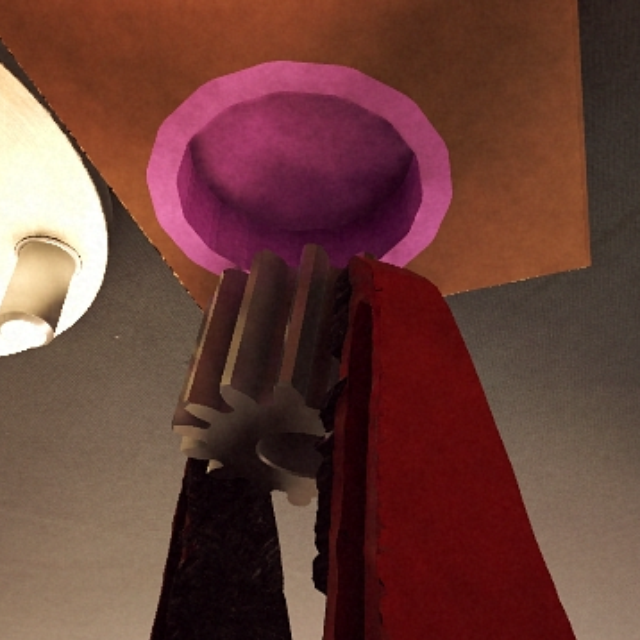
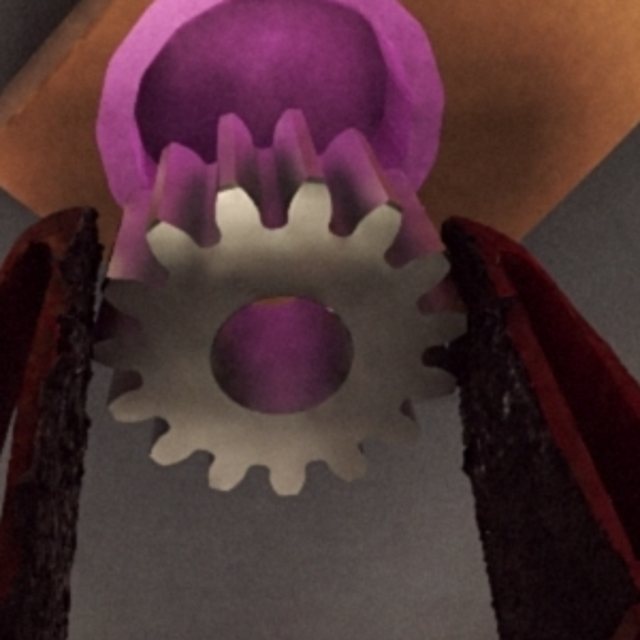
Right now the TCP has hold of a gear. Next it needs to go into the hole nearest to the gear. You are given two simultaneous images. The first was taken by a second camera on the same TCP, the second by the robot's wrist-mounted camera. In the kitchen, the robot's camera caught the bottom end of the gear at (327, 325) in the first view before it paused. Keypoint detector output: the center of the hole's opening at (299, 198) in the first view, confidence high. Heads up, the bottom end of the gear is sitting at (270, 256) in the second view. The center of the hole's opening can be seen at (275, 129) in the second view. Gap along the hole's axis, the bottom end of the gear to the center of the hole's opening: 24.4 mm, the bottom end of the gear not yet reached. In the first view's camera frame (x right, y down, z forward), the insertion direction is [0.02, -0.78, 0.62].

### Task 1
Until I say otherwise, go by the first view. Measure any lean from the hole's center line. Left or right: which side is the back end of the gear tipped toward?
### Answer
Left
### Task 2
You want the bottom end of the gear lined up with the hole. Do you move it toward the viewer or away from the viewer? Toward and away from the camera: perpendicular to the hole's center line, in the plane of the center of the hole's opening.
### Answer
toward
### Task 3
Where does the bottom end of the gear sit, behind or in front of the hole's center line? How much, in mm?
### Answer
7.4 mm behind
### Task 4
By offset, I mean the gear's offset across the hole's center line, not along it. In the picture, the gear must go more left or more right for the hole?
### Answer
More left
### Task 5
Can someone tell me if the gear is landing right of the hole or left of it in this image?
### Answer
It's landing right of it.
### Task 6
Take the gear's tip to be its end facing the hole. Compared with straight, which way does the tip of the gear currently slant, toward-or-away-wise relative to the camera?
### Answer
Toward the camera
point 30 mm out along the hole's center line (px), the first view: (295, 323)
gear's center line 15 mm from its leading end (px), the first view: (315, 399)
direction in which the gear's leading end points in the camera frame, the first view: [0.15, -0.80, 0.58]
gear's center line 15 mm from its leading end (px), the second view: (277, 311)
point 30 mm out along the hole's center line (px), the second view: (311, 222)
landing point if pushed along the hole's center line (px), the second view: (249, 177)
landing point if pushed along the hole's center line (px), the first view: (327, 227)
